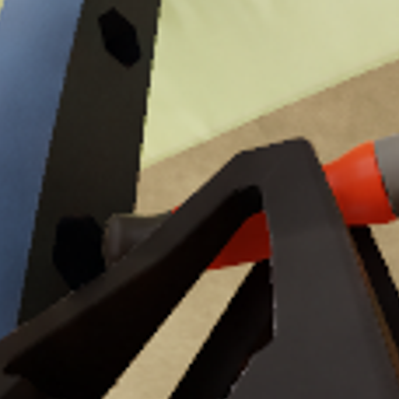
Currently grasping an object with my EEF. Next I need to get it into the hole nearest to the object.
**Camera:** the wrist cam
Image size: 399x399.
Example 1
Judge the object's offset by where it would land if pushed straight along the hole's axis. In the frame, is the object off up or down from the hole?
down

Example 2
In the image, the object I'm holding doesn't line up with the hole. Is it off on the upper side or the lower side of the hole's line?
lower

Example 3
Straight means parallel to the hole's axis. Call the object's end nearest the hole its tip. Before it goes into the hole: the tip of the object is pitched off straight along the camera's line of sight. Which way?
Toward the lens

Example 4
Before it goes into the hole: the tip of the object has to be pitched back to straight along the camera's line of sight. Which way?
Away from the lens
